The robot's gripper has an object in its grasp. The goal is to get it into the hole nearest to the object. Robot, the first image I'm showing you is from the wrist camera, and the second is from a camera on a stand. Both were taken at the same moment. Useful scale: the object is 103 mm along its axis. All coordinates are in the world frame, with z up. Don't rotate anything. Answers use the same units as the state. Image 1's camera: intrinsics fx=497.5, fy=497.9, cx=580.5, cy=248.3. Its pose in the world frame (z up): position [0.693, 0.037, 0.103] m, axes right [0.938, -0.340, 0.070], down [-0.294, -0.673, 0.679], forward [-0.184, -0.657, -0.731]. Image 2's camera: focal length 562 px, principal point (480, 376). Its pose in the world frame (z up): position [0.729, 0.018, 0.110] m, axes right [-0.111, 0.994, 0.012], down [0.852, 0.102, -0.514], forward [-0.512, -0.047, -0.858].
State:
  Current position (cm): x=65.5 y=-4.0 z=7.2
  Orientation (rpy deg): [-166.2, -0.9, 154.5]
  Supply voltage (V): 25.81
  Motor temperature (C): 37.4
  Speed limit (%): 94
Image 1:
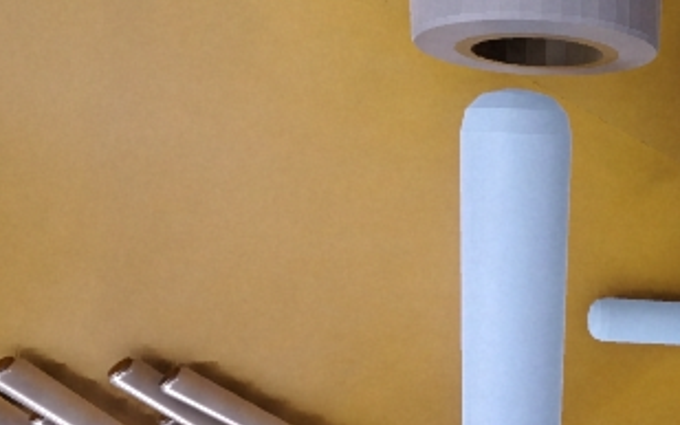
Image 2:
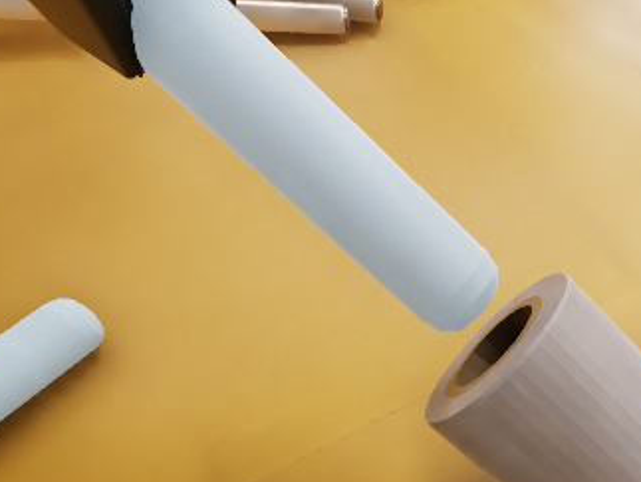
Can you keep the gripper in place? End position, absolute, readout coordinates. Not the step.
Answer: x=65.5 y=-4.0 z=7.2

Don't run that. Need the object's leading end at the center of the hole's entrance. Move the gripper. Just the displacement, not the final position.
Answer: x=0.4 y=0.2 z=-0.3

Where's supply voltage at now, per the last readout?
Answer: 25.81 V
